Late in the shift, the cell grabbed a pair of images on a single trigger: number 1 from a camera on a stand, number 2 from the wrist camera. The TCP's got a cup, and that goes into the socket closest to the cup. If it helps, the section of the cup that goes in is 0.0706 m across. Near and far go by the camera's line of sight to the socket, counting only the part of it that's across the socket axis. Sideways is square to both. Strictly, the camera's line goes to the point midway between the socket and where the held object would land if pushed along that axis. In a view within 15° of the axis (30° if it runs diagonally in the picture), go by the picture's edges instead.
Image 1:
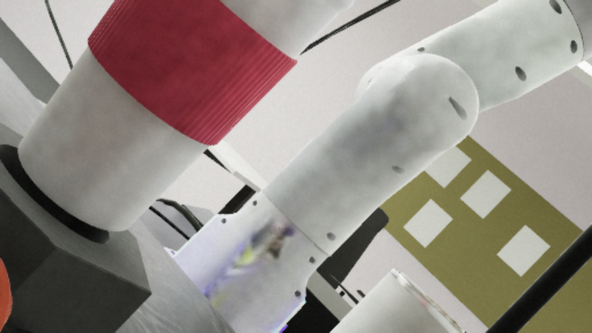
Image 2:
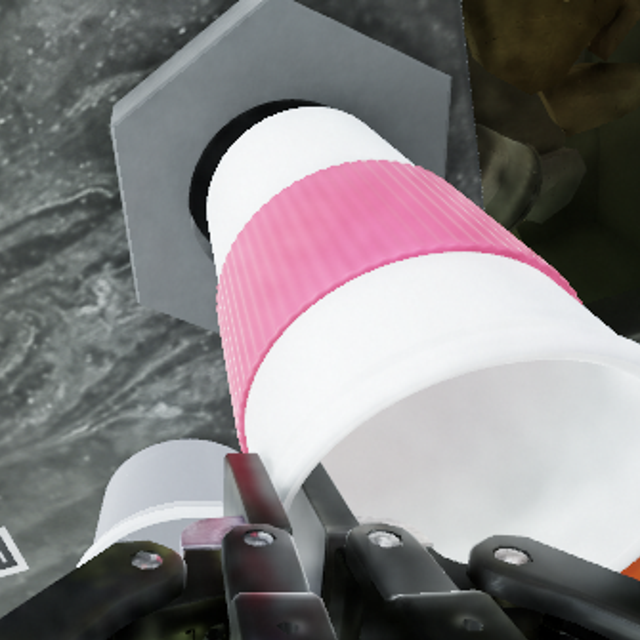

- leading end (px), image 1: x=74, y=186
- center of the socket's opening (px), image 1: x=55, y=193
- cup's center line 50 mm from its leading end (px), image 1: x=137, y=112
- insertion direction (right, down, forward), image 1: [-0.70, 0.72, 0.01]
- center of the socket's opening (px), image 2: x=282, y=199
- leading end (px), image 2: x=297, y=198
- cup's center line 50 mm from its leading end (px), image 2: x=334, y=264
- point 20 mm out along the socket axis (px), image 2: x=291, y=215
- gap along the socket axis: 9 mm
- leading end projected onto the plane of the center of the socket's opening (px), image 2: x=292, y=191
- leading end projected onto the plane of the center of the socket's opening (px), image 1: x=61, y=200
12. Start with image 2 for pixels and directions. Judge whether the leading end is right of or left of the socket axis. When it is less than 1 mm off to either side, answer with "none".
right
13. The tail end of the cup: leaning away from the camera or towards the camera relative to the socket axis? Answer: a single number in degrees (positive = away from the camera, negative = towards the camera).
9
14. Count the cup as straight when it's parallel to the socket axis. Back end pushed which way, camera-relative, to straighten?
Toward the camera.
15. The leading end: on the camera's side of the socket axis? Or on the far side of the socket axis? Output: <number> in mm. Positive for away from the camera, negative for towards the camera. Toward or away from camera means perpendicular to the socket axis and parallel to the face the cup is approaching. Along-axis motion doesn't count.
0
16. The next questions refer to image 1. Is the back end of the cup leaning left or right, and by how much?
Left, 4°
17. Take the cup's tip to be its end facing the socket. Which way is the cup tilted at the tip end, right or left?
Right
